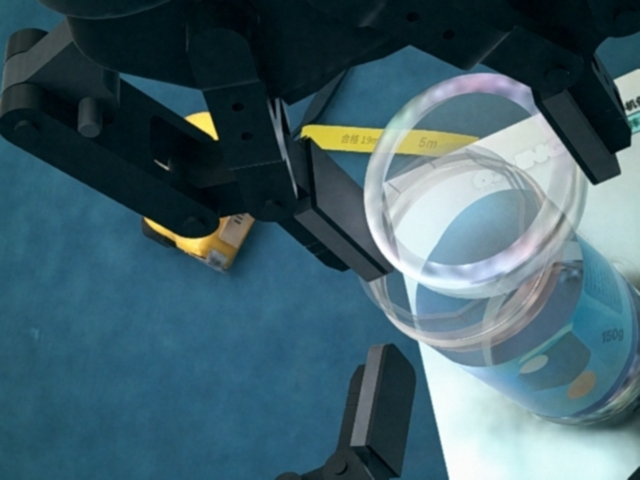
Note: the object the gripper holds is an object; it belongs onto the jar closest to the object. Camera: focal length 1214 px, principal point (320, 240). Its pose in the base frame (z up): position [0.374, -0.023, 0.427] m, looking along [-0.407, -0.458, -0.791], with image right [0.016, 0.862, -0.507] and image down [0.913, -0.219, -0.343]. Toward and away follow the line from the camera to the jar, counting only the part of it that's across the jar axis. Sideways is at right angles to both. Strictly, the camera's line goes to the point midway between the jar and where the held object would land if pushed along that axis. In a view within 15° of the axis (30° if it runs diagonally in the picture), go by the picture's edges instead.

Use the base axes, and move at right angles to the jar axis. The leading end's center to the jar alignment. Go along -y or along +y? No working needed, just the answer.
-y
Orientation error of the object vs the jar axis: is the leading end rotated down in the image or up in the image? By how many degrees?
up, 2 degrees
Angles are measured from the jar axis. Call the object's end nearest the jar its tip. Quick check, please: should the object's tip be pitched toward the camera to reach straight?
Yes
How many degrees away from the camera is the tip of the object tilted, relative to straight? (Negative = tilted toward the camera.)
5°
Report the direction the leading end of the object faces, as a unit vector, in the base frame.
[-0.09, -0.02, -1.00]
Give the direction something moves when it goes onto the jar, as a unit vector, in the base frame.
[0.00, 0.00, -1.00]
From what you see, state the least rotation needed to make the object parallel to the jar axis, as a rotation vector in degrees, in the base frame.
[1, -5, 0]
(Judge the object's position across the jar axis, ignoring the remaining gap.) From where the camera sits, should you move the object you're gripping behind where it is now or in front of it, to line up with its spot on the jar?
Behind
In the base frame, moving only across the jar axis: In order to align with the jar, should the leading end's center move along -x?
no
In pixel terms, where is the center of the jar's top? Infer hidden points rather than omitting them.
(438, 230)
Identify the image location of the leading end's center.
(480, 191)
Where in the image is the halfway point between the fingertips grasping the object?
(480, 196)
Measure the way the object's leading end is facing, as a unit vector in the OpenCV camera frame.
[0.48, 0.26, 0.84]
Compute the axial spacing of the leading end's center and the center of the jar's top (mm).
13.4 mm
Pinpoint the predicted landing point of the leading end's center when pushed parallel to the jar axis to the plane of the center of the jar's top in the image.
(501, 210)
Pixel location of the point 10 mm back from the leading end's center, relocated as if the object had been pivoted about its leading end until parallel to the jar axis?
(464, 175)
